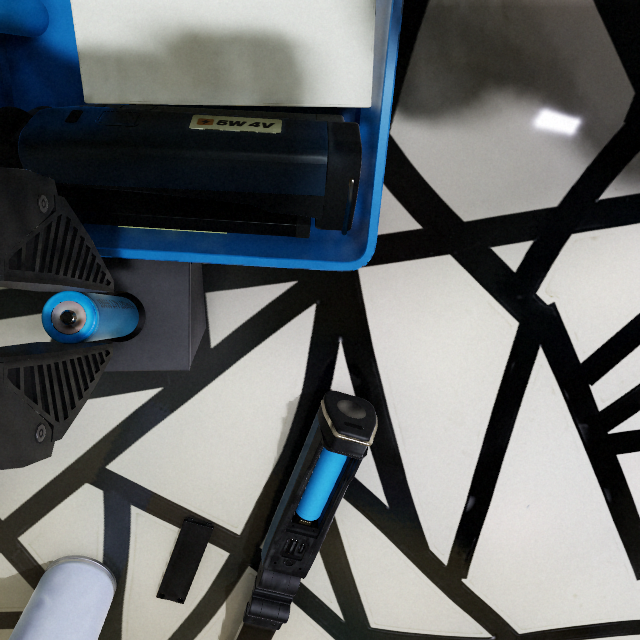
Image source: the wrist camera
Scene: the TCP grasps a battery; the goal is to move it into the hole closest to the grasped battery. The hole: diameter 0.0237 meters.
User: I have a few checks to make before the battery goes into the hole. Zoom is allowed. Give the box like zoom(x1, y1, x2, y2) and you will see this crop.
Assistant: zoom(90, 260, 190, 360)
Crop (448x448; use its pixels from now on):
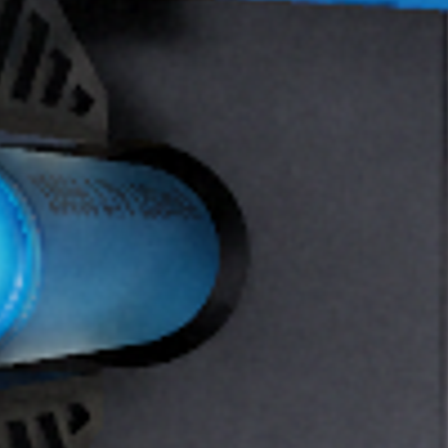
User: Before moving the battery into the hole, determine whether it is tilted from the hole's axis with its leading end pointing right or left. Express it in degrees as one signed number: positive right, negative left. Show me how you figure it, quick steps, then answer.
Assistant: Leading end at (128, 254)
30 mm back along its center line: (43, 255)
If it were straight, that would be at (80, 253)
The difference has a component of 37.1 px left
At about 11.74 px/mm, that's 37.1 / 11.74 = 3.2 mm
Its rear end leans asin(3.2 / 30) = 6° that way, so its leading end points right
So: 6
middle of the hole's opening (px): (130, 253)
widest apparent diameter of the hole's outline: 242 px
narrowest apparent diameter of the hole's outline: 228 px
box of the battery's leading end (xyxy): [35, 164, 220, 343]
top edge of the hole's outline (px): (130, 138)
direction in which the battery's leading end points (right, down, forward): [-0.10, -0.01, 0.99]
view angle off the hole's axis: 8°
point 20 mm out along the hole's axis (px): (100, 253)
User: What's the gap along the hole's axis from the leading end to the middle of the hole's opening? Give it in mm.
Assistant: Hard to tell from nearly end-on: about 0 to 13 mm. A side view would settle it.
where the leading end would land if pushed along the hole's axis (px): (134, 254)
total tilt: 6°
